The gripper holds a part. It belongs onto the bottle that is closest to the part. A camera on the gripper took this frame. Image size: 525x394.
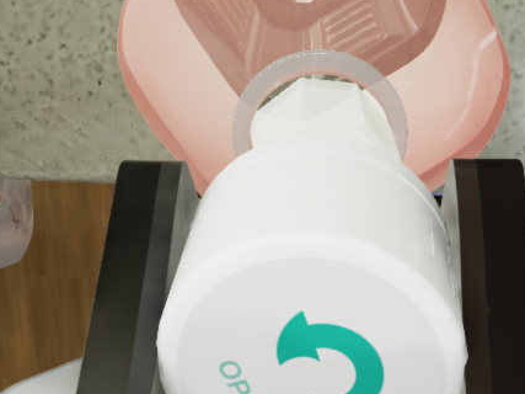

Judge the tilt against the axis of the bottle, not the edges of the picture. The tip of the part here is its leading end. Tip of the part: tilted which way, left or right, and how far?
4° to the right
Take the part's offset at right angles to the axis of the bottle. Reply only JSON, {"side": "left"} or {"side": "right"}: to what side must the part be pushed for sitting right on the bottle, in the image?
{"side": "right"}
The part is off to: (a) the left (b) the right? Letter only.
a
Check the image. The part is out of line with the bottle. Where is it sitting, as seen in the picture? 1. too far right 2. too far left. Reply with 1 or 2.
2
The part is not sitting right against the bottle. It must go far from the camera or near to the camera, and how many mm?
Far from the camera, by 7 mm.
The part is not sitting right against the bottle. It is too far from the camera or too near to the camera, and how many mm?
Too near to the camera, by 7 mm.
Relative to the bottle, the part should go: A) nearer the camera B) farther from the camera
B
